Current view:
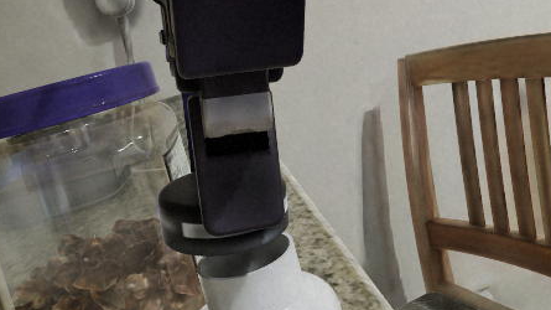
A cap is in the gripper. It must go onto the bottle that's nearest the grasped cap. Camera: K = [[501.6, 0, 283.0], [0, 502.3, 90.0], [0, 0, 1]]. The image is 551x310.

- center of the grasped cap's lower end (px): [226, 226]
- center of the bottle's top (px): [245, 253]
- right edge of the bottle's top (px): [292, 237]
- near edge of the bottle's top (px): [251, 274]
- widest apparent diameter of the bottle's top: 101 px
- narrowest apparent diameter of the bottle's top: 40 px
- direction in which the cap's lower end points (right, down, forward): [0.08, 0.98, 0.16]
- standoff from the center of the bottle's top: 9.5 mm
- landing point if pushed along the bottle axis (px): [234, 253]
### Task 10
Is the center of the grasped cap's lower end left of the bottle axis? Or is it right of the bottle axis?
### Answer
left
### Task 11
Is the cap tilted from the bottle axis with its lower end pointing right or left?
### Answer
left
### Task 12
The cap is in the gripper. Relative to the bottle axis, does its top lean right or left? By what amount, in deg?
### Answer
right, 9°
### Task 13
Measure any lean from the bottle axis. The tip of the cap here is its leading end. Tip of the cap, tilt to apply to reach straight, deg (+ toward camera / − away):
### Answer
5°
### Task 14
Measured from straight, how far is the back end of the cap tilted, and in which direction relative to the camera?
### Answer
5°, toward the camera
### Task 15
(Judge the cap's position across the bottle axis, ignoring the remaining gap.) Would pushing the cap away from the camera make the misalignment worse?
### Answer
Yes
